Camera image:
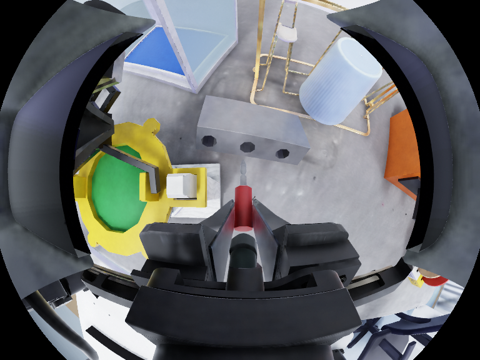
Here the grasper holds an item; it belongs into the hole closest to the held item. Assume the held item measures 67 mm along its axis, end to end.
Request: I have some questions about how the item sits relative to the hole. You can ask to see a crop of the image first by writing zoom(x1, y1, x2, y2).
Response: zoom(190, 110, 290, 210)
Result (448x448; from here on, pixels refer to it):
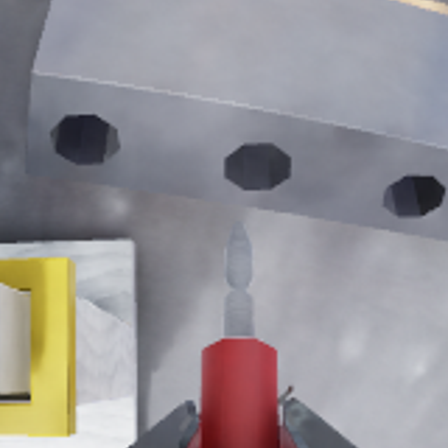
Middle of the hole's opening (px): (257, 167)
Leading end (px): (238, 224)
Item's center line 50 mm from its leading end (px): (239, 442)
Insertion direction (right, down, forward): [-0.01, -0.83, 0.56]
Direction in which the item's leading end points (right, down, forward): [0.01, -0.84, 0.55]
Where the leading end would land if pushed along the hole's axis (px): (236, 163)
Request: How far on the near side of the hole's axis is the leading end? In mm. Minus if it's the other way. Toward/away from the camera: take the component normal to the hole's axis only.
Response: 1.7
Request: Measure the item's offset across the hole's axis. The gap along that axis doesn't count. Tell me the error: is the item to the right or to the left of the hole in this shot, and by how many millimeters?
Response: To the left, 4.7 millimeters
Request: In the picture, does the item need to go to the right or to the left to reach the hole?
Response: It needs to go to the right.
